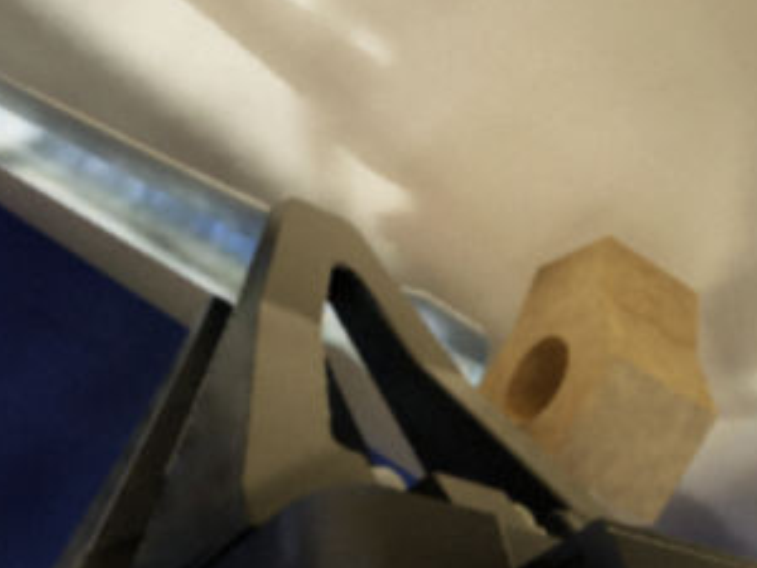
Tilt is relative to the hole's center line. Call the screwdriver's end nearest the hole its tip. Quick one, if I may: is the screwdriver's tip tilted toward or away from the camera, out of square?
Away
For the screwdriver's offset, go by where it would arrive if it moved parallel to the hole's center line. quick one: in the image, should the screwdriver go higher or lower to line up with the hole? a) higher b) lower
a
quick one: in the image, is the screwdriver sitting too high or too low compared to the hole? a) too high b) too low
b
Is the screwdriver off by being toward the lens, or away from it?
Toward the lens, 9 mm.
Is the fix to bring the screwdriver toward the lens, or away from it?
Away from the lens, 9 mm.
